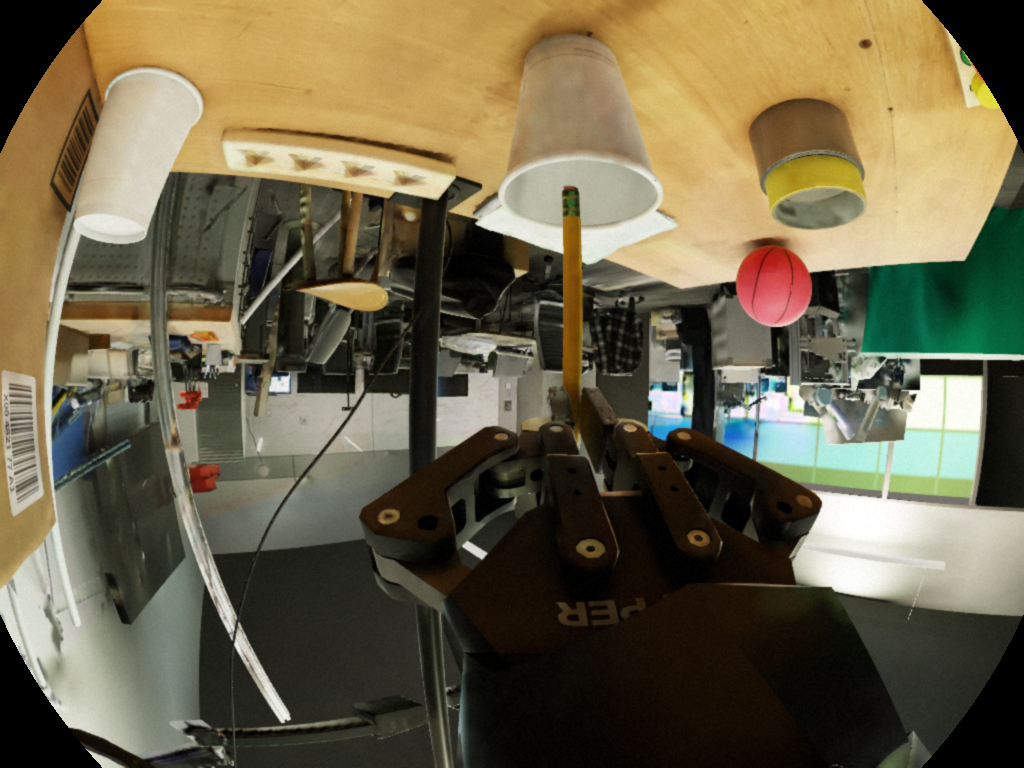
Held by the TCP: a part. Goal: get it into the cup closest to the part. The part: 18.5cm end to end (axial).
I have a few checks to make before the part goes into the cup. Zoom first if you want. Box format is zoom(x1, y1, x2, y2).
zoom(390, 30, 730, 370)
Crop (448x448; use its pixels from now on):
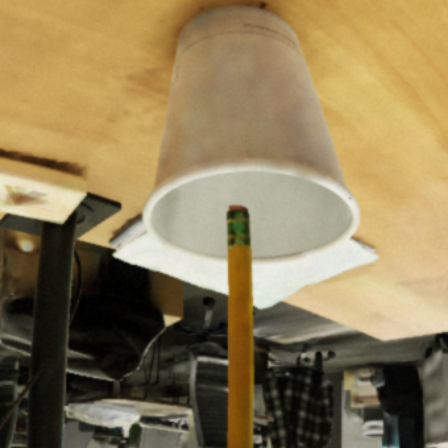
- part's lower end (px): (237, 205)
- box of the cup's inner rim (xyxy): [150, 172, 352, 262]
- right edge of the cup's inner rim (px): (351, 227)
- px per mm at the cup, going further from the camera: 1.1
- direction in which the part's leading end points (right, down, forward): [0.02, -1.00, 0.01]
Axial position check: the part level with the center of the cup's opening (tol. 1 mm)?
yes
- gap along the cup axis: 0.1 mm
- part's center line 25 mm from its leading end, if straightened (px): (239, 264)
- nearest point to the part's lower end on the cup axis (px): (251, 225)
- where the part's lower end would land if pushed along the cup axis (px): (237, 205)
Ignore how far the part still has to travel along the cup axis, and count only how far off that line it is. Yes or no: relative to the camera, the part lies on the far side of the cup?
No
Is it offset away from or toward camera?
Toward
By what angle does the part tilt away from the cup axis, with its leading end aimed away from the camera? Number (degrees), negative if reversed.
1
